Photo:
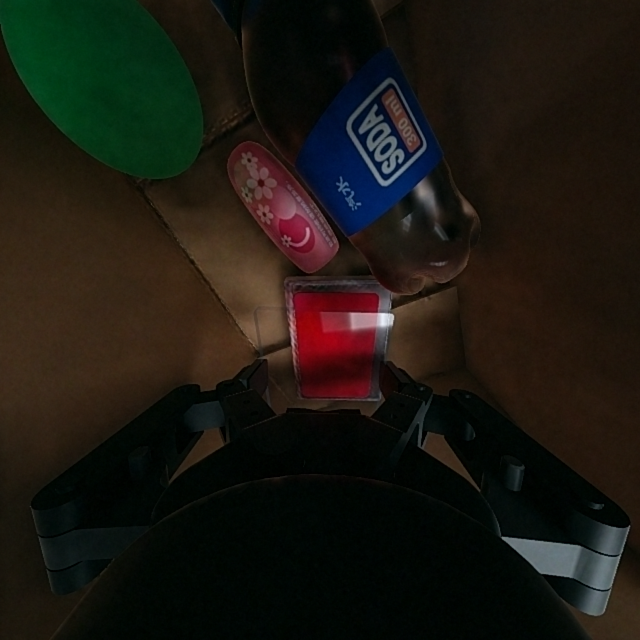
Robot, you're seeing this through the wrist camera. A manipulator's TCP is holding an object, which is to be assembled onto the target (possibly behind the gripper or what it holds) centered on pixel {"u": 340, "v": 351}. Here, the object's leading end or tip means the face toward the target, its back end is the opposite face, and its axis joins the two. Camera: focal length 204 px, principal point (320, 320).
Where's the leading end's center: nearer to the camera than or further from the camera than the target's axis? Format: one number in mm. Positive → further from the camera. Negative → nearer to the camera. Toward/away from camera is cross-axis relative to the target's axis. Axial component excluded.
6.1
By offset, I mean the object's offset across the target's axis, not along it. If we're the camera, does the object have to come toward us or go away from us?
toward us
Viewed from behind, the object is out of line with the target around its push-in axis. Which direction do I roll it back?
Counterclockwise
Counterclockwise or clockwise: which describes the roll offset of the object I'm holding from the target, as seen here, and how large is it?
Clockwise, 2.1°.
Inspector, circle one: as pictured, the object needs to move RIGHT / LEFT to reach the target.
Right
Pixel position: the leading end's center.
(324, 386)
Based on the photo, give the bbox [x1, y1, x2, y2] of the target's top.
[288, 283, 395, 399]
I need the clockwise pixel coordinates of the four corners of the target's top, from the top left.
(288, 285), (395, 283), (378, 399), (300, 399)
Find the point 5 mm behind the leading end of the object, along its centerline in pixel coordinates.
(324, 391)
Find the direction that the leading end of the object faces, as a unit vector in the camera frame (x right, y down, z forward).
[0.02, -0.46, 0.89]
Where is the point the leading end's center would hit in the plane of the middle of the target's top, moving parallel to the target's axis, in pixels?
(324, 357)
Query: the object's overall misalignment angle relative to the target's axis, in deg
0.5°
